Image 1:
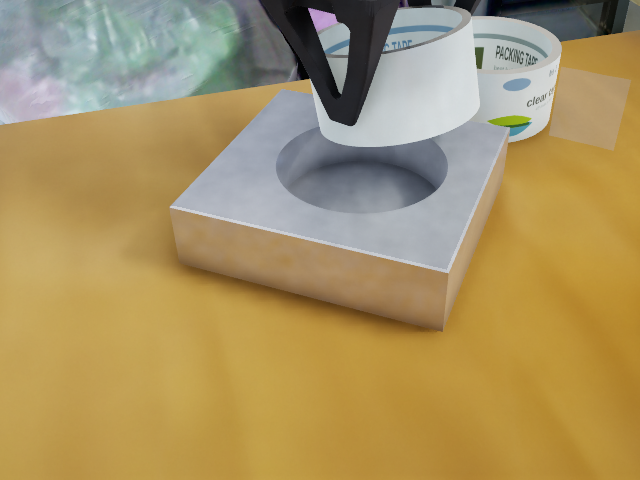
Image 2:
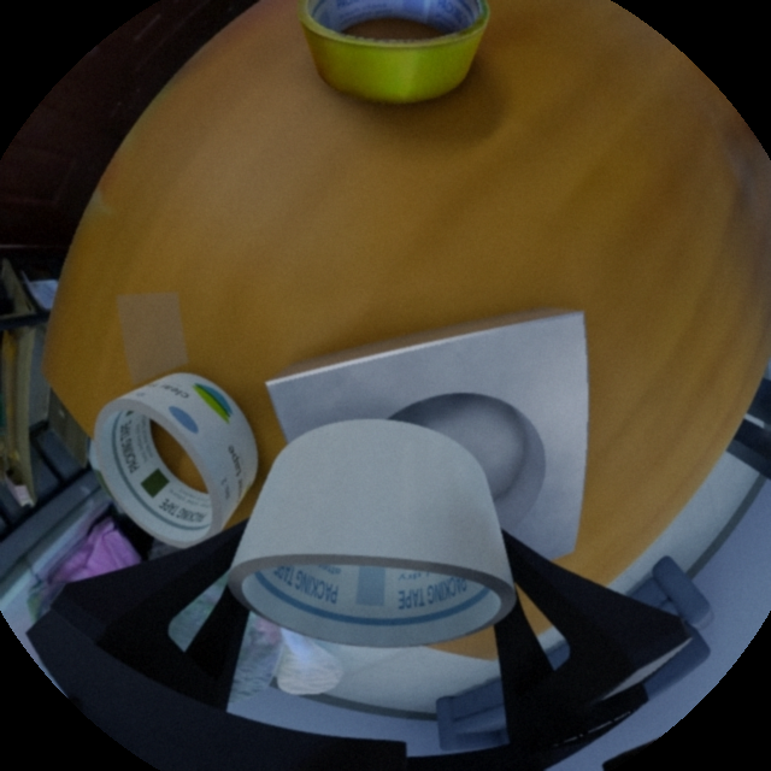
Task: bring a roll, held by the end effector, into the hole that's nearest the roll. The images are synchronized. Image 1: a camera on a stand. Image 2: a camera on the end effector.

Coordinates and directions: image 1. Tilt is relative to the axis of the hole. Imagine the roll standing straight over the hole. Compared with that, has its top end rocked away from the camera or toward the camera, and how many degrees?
Away from the camera, 8 degrees.
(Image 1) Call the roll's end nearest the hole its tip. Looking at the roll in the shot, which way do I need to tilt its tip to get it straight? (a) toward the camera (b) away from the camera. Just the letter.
b
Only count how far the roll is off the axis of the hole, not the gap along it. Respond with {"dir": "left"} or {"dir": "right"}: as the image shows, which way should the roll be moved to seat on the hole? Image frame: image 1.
{"dir": "left"}
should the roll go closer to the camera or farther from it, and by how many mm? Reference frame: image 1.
closer to the camera, 26 mm
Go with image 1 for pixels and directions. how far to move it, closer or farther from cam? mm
closer, 26 mm
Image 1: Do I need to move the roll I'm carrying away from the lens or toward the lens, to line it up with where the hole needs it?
I need to move it toward the lens.
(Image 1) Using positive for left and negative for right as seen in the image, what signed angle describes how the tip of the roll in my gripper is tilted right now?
-10°
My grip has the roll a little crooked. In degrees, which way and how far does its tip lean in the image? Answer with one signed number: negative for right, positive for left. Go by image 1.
-10°
